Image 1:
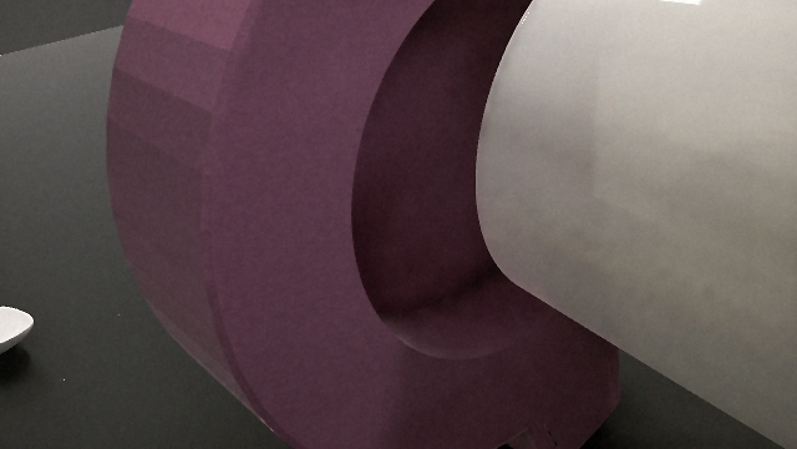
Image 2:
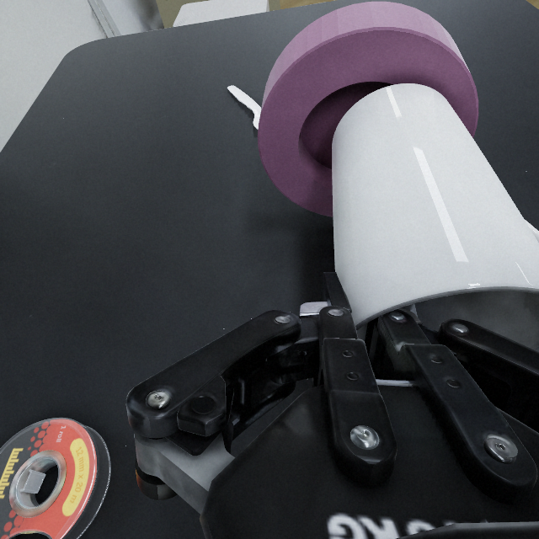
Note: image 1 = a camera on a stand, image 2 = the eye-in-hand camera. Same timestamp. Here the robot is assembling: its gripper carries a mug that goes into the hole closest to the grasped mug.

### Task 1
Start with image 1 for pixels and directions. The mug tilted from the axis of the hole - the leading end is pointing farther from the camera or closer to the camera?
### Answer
Closer
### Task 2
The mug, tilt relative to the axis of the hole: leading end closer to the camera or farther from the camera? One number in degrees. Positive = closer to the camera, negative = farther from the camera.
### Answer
5
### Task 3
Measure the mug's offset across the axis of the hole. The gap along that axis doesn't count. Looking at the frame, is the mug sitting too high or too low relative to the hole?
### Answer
Too high
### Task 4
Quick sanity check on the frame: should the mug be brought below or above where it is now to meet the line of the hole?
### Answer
Below
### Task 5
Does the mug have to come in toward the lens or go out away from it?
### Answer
in
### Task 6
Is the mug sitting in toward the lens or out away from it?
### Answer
out
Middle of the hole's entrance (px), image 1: (521, 165)
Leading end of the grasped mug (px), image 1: (592, 119)
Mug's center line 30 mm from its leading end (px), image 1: (743, 165)
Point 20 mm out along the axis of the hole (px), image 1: (609, 197)
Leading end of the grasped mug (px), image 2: (390, 139)
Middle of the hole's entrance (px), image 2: (361, 145)
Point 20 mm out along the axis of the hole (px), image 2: (363, 165)
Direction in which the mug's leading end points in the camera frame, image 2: [0.00, -0.83, 0.56]
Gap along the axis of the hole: 3.2 mm
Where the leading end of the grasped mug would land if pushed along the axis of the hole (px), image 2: (389, 135)
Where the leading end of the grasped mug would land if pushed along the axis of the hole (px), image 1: (579, 115)
